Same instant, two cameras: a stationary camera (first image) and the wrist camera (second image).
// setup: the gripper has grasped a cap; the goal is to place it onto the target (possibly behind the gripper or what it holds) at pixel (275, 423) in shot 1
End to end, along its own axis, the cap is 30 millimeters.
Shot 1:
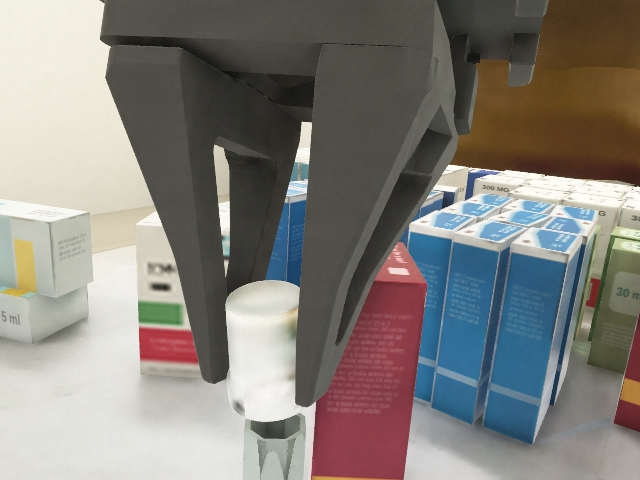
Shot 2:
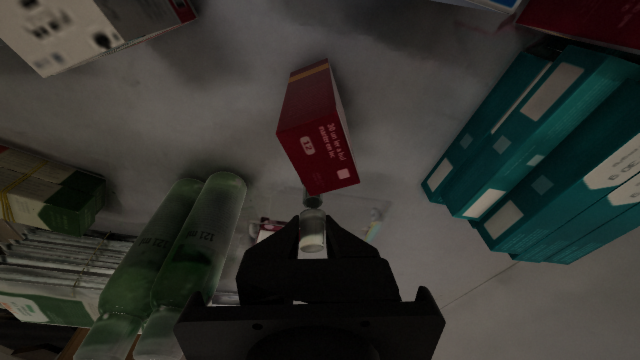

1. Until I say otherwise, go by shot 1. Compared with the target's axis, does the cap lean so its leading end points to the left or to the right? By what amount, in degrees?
5° right
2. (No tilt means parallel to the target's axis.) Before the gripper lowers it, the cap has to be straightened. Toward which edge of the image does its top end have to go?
Right
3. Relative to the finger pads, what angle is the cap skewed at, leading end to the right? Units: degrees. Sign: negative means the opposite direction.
+1
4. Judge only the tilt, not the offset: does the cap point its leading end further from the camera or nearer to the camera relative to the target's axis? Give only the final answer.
further
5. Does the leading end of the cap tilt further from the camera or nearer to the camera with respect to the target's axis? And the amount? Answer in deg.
10° further
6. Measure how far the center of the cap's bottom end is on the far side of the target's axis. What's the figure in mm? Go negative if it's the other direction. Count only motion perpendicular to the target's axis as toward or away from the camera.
-3
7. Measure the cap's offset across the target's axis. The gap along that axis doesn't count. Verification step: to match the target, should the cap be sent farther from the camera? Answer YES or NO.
YES
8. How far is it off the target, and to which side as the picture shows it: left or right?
1 mm to the left
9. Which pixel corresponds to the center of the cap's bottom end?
[272, 394]
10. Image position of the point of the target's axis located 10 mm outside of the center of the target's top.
[277, 390]
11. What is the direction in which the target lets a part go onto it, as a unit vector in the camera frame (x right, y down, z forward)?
[-0.06, 0.96, 0.26]
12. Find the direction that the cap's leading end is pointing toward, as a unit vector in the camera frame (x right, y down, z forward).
[0.02, 0.90, 0.44]
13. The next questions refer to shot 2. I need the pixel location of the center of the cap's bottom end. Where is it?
[312, 214]
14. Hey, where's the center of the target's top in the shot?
[312, 202]
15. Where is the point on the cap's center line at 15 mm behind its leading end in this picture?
[312, 231]
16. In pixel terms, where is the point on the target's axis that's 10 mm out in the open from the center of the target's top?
[312, 211]
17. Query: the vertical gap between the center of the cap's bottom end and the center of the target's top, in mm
10
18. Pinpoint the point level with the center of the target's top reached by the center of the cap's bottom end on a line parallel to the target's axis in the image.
[312, 204]
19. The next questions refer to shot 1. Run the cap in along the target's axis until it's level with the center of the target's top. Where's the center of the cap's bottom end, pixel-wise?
[271, 428]
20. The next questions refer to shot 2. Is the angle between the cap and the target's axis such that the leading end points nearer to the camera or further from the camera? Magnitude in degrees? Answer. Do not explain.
11° nearer
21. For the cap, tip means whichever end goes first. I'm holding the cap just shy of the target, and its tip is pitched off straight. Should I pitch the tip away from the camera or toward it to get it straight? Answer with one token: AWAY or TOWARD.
AWAY
